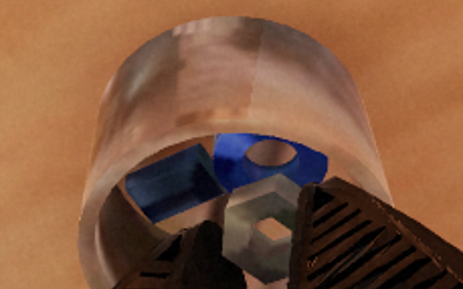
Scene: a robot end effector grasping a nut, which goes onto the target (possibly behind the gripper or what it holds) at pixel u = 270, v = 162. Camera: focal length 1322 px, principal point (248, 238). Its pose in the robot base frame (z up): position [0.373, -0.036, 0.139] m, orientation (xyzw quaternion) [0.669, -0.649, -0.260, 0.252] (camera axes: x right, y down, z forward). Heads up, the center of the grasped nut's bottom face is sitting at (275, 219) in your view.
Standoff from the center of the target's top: 18.9 mm
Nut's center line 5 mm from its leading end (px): (269, 239)
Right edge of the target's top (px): (328, 163)
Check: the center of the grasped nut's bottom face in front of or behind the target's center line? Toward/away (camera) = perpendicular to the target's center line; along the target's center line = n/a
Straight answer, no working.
In front
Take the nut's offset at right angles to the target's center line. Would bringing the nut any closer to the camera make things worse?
Yes
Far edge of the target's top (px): (270, 206)
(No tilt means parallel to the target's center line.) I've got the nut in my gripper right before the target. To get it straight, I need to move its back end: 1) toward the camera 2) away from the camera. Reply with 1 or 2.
2
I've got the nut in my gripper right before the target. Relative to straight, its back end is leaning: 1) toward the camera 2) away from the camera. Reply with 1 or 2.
1
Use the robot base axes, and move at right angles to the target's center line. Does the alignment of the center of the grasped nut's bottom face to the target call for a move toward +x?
No
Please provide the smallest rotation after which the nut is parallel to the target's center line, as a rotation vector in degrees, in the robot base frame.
[9, -13, 0]
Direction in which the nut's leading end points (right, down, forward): [0.17, -0.48, 0.86]
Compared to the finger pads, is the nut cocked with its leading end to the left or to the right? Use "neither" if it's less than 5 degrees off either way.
neither
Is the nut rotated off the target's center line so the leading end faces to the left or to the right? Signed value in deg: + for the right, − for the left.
9
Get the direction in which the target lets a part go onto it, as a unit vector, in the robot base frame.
[0.00, 0.00, -1.00]
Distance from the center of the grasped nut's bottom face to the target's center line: 6.4 mm
